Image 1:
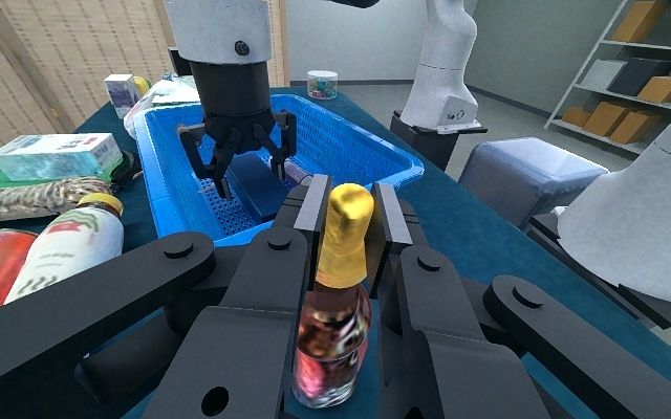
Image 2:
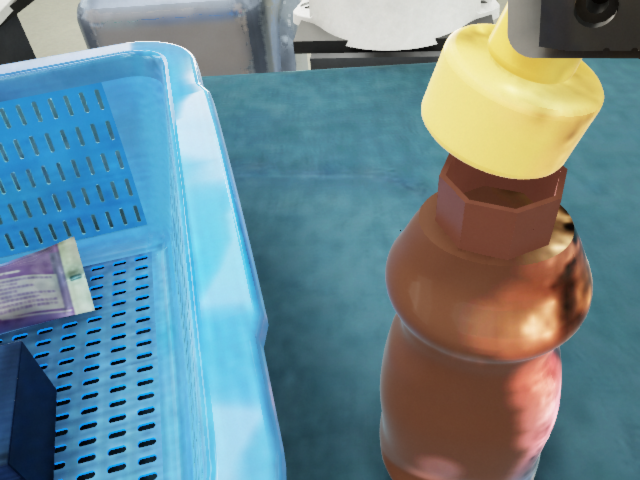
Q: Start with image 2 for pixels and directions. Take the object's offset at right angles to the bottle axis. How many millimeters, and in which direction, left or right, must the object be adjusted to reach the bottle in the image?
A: 4.3 mm, right
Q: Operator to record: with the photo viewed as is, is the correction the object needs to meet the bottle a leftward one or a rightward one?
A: Rightward
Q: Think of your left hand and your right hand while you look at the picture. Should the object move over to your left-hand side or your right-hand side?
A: It should move over to the right-hand side.
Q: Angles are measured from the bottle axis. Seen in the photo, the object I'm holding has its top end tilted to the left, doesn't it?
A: No
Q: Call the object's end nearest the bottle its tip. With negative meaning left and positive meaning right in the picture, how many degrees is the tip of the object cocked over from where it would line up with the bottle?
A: -17°
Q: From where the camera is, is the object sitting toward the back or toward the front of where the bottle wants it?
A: back
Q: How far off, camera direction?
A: 3.7 mm too far from the camera.
